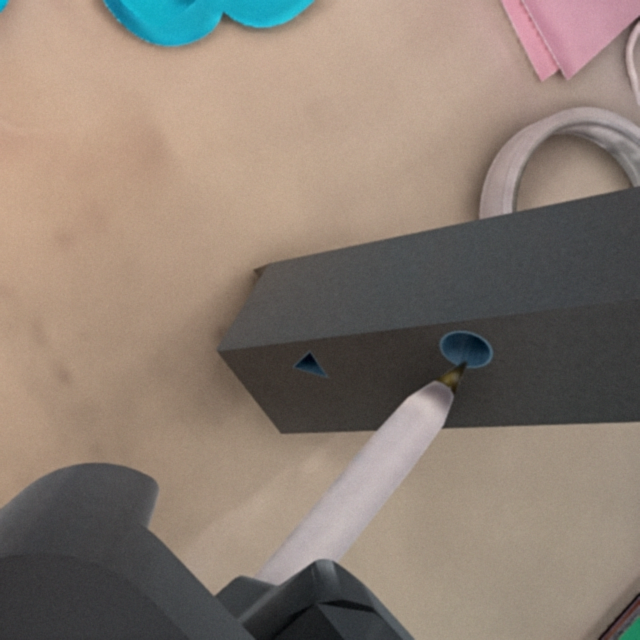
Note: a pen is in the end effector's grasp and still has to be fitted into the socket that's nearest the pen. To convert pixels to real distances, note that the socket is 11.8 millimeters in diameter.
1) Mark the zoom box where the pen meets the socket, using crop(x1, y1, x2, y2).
crop(300, 220, 560, 480)
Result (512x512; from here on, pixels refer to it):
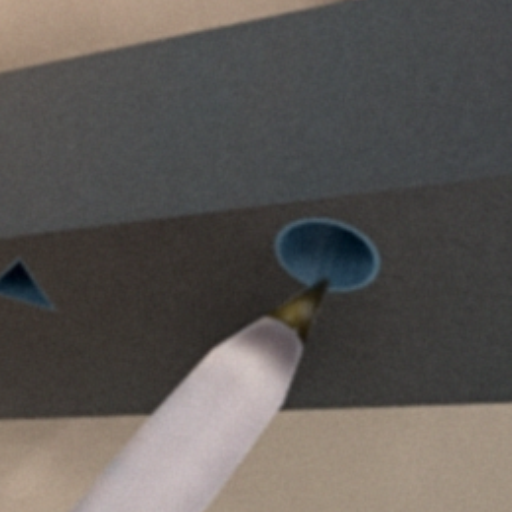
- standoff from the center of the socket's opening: 8 mm
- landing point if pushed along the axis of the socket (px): [340, 235]
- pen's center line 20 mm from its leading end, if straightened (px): [284, 413]
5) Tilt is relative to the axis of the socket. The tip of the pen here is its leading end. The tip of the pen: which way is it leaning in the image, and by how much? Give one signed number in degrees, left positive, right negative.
-18°
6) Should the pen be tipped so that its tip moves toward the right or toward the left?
Its tip should move toward the left.
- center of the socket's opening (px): [326, 255]
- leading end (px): [326, 280]
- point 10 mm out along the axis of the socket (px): [307, 315]
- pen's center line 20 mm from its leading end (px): [229, 398]
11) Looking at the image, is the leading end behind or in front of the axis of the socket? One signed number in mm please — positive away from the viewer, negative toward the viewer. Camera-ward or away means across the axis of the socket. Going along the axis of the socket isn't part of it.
-4
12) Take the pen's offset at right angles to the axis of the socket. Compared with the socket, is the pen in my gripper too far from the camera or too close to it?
It's too close to the camera.
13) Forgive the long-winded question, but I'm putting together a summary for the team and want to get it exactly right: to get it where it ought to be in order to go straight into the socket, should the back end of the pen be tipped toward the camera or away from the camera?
Toward
